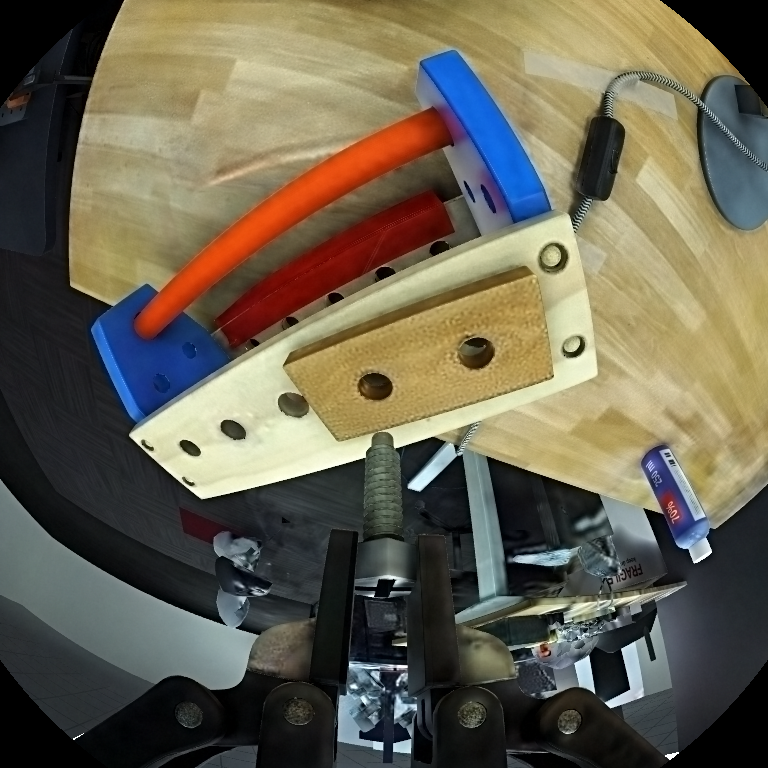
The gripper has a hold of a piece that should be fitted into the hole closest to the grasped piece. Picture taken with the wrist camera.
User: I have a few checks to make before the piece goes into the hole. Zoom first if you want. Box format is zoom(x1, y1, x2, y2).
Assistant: zoom(300, 350, 510, 560)
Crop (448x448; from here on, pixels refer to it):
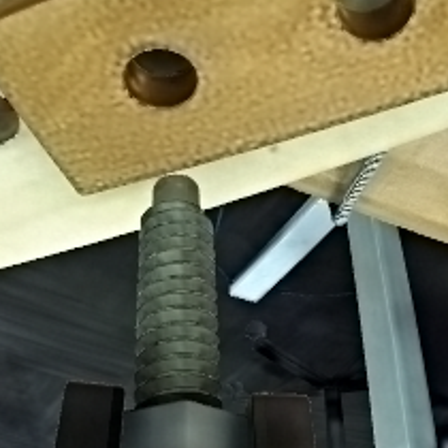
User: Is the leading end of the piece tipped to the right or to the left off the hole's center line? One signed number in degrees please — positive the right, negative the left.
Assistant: -3
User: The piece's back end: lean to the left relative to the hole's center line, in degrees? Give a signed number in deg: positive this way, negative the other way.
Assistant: -3
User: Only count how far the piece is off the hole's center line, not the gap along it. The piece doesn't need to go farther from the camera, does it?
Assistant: No, it doesn't.
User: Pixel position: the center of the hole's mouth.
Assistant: [160, 80]
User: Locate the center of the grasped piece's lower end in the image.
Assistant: [176, 188]
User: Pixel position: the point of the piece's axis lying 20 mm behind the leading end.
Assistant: [176, 293]
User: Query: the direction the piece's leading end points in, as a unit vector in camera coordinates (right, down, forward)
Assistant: [-0.01, -0.61, 0.79]
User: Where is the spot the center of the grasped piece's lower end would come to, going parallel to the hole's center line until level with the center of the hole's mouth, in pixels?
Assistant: [180, 127]
